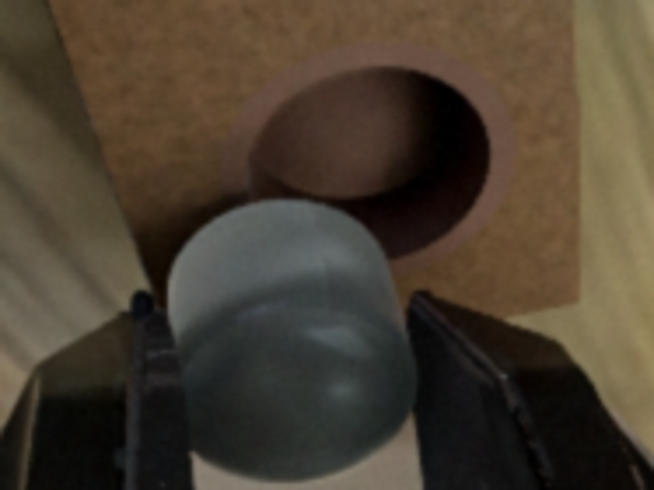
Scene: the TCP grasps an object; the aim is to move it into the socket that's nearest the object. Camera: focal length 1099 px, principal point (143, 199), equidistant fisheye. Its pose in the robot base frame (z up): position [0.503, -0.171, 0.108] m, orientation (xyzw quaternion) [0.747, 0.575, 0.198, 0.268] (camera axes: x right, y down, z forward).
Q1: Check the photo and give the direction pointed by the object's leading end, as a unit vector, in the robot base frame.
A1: [0.12, -0.03, -0.99]
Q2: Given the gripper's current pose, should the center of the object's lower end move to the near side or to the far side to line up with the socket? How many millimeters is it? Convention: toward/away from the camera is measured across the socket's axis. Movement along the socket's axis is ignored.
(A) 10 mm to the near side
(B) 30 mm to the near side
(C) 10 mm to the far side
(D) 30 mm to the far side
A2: A
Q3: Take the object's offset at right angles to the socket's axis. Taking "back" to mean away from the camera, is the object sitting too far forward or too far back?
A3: too far back
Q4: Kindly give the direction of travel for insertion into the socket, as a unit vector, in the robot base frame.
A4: [0.00, 0.00, -1.00]
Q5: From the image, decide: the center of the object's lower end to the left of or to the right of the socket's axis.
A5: Left
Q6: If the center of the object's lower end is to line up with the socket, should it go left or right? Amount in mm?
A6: Right, 11 mm
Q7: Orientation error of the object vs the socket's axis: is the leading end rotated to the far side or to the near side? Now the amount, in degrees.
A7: Far side, 7°
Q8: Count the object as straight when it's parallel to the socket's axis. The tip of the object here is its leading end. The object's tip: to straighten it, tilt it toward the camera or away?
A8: Toward, by 7°.
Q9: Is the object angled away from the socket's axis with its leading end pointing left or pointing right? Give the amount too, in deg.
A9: Left, 1°
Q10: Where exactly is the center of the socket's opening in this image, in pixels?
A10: (369, 172)
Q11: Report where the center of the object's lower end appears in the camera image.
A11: (279, 290)
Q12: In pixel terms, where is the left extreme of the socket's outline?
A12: (247, 194)
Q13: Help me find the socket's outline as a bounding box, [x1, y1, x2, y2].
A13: [246, 66, 490, 264]
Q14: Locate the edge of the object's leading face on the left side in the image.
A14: (170, 310)
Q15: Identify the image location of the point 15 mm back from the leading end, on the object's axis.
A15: (293, 393)
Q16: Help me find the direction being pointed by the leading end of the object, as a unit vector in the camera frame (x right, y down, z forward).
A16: [0.02, -0.53, 0.85]
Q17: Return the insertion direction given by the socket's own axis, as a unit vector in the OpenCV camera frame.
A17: [0.01, -0.63, 0.78]
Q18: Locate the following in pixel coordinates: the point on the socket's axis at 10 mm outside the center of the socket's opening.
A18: (386, 242)
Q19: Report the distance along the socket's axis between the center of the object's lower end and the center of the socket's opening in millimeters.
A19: 4 mm
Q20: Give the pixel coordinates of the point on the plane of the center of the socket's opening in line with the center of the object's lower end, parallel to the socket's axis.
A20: (276, 265)
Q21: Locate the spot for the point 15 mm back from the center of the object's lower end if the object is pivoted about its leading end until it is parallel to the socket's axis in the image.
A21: (292, 408)
